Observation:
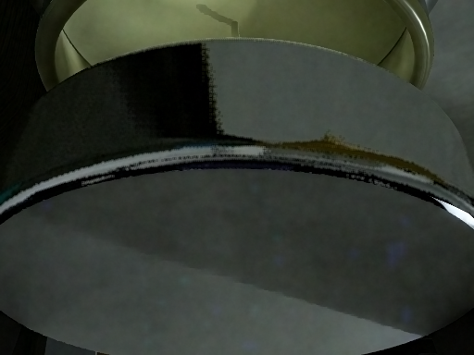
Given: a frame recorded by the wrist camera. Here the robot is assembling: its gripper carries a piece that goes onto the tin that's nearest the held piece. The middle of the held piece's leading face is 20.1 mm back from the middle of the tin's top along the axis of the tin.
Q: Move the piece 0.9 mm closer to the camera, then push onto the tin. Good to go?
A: Not yet. Tilt the piece's back end 15.9° farther from the camera, pivoting on its leading end. Then make that move, and slide it straight on.
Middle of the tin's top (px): [235, 103]
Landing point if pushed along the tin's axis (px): [234, 106]
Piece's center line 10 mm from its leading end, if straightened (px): [235, 290]
